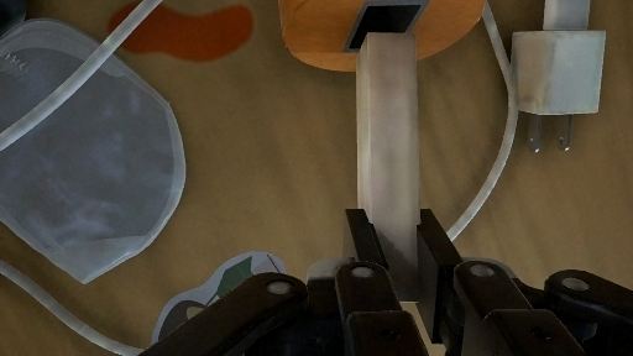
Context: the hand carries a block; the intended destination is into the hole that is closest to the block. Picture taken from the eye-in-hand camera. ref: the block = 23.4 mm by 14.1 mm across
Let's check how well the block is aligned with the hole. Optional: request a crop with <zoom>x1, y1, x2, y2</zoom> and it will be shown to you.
<zoom>200, 0, 550, 350</zoom>
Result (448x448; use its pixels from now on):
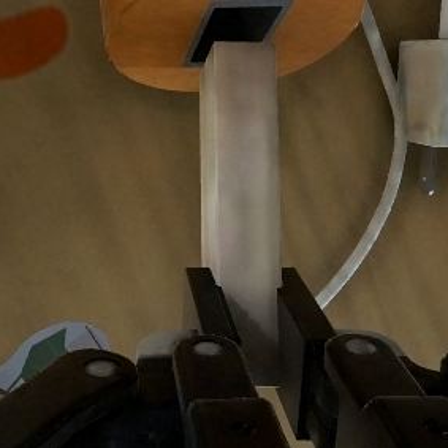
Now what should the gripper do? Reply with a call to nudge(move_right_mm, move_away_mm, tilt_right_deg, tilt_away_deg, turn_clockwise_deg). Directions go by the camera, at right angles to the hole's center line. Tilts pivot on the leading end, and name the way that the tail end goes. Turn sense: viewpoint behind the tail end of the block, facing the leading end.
nudge(0.5, -3.5, 8, -7, 6)
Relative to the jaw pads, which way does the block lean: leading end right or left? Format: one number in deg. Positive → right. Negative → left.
0
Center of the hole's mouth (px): [233, 36]
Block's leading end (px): [235, 59]
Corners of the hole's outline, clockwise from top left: [214, 7], [283, 6], [250, 60], [189, 62]
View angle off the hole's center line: 63°
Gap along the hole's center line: 4.1 mm
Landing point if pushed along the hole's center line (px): [232, 43]
